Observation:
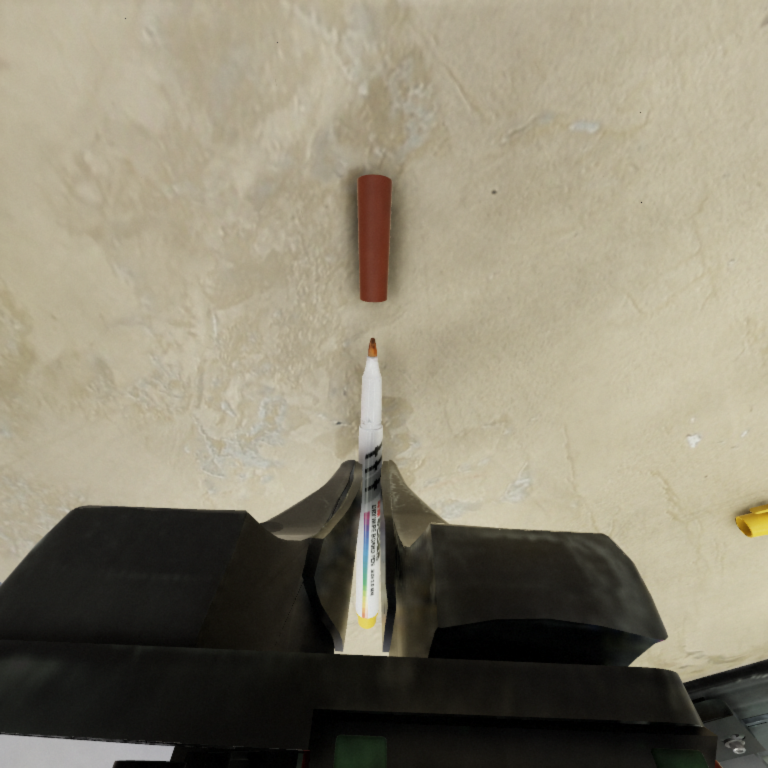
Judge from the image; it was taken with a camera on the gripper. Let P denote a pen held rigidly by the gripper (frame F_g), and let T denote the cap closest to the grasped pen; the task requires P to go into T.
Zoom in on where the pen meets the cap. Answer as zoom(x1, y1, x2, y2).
zoom(290, 290, 430, 430)
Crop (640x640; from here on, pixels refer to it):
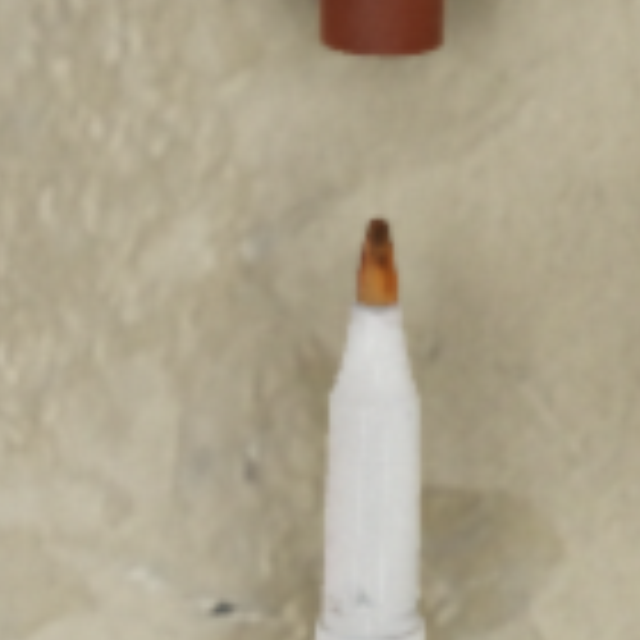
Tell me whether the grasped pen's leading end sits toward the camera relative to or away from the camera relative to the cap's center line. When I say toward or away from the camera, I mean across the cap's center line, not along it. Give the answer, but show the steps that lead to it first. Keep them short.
Leading end at [378, 217], cap at [381, 41]
Gap along the axis ≈ 12.9 mm
Pushed straight in, it lands at [380, 66]
Its miss has a component of 25.0 px toward the camera
Scale that way ≈ 2.93 px/mm
Offset = 25.0 / 2.93 = 8.5 mm
Answer: toward
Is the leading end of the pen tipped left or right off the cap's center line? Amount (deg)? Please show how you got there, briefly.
Leading end at [378, 217]
30 mm back along its center line: [371, 553]
If it were straight, that would be at [375, 520]
The difference has a component of 3.1 px left
At about 10.89 px/mm, that's 3.1 / 10.89 = 0.3 mm
Its back end leans asin(0.3 / 30) = 1° that way, so its leading end points right
Answer: right, 1°
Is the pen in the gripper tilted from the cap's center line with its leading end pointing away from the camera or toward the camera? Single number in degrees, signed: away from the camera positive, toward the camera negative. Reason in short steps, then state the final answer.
Leading end at [378, 217]
30 mm back along its center line: [371, 553]
If it were straight, that would be at [375, 520]
The difference has a component of 40.9 px toward the camera
At about 5.67 px/mm, that's 40.9 / 5.67 = 7.2 mm
Its back end leans asin(7.2 / 30) = 14° that way, so its leading end points away from the camera
Answer: +14
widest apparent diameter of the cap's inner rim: 108 px
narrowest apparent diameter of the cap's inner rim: 26 px
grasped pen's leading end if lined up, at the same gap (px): [380, 185]
